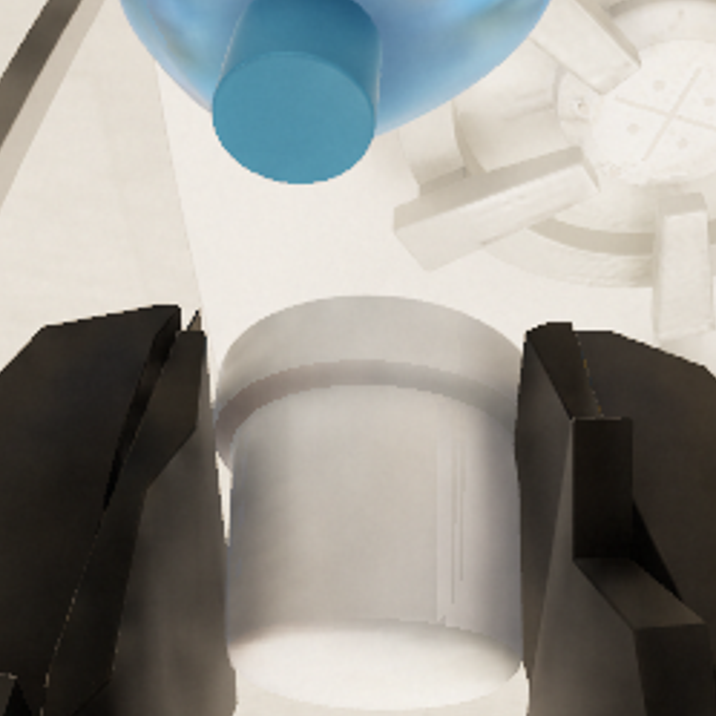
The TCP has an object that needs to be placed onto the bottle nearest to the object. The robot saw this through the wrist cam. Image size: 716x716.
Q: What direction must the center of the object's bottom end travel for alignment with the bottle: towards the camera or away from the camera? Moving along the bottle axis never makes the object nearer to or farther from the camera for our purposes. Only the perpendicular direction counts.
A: Towards
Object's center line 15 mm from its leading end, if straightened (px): (374, 561)
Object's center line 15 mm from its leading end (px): (374, 563)
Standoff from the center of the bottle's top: 23.5 mm
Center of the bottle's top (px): (291, 124)
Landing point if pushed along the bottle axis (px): (385, 195)
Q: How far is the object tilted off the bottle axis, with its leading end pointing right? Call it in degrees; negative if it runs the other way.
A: 0
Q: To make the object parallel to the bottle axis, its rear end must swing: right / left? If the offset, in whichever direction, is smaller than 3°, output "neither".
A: neither
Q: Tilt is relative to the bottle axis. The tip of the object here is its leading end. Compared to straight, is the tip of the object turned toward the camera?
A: Yes
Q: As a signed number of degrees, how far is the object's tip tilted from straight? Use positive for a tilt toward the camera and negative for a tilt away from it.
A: +2°
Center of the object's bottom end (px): (377, 392)
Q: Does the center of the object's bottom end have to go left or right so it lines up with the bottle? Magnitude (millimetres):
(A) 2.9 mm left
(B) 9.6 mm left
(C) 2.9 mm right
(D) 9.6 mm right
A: B
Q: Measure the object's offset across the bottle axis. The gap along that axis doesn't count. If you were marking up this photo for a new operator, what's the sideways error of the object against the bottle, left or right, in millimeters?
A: Right, 9.6 mm
